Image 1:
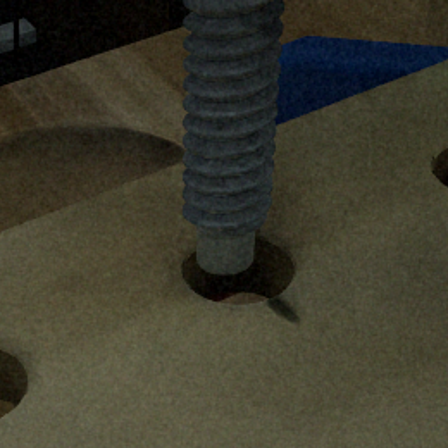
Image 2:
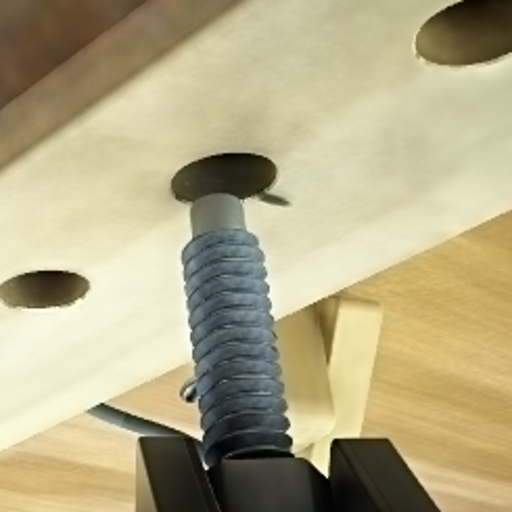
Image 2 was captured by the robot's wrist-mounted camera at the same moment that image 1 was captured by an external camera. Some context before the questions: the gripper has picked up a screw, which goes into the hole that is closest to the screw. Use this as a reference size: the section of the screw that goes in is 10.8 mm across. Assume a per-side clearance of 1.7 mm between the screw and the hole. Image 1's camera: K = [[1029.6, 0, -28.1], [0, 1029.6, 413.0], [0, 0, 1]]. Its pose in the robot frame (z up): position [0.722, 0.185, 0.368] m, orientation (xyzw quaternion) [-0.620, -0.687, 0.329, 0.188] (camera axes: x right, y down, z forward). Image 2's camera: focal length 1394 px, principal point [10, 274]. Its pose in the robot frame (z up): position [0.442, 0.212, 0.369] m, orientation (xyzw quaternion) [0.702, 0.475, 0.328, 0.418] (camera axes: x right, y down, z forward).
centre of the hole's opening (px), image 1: [238, 268]
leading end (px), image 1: [224, 261]
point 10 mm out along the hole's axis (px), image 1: [241, 206]
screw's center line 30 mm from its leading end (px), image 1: [232, 37]
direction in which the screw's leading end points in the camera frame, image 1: [0.13, 0.75, 0.64]
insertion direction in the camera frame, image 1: [0.15, 0.68, 0.71]
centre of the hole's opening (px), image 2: [224, 180]
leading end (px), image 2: [215, 206]
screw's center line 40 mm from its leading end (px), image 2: [252, 479]
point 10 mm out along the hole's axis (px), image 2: [234, 246]
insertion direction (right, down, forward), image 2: [-0.06, -0.90, 0.44]
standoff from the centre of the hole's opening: 2.6 mm
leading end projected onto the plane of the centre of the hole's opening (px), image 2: [213, 189]
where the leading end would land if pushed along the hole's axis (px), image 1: [224, 277]
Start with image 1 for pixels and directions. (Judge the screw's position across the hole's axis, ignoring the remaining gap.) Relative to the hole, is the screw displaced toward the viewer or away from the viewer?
Toward the viewer
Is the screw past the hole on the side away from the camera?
No
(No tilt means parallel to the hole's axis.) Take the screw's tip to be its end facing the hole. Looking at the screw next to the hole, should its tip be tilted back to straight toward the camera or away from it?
Its tip should be tilted back away from the camera.
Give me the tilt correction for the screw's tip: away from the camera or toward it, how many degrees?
Away from the camera, 6°
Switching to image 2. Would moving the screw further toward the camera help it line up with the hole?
Yes
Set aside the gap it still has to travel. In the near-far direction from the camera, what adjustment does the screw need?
Move it nearer the camera.
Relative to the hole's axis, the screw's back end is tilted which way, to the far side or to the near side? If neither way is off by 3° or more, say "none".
near side
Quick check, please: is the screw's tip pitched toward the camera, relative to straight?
No
